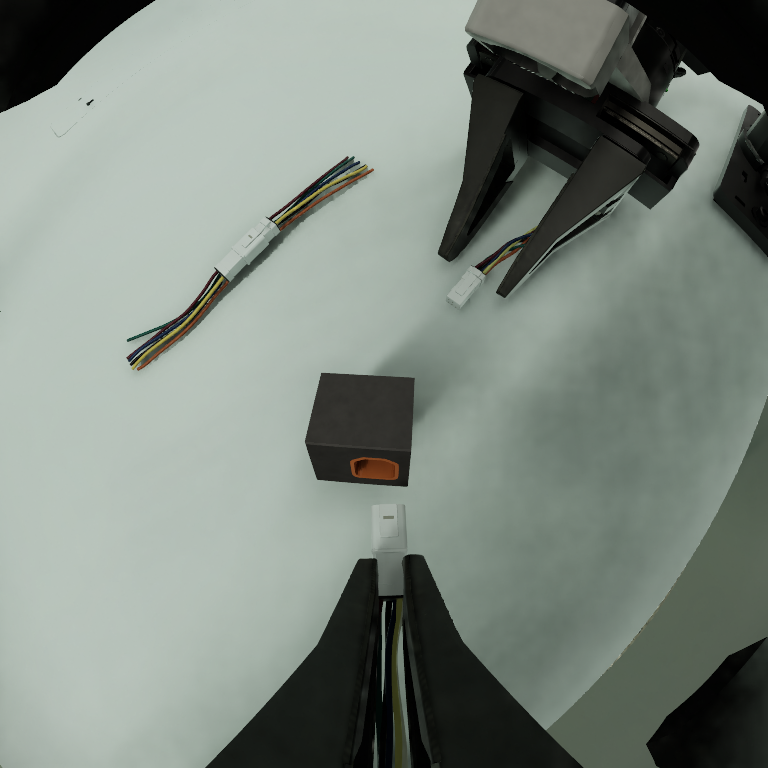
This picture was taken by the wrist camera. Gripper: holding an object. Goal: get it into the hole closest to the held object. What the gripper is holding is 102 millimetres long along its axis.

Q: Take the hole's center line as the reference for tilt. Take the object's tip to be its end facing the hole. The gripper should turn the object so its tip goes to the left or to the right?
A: So the tip goes to the right.
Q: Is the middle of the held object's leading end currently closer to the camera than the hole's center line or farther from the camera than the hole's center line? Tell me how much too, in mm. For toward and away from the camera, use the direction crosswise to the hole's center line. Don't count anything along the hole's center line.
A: Farther, 5.9 mm
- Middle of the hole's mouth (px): (374,470)
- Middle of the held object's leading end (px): (388,509)
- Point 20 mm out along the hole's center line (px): (367,534)
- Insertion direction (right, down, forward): [0.08, -0.75, 0.65]
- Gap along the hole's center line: 9.5 mm
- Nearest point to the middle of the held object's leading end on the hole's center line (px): (371,499)
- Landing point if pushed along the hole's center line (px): (390,480)
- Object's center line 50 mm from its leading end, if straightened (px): (372,684)
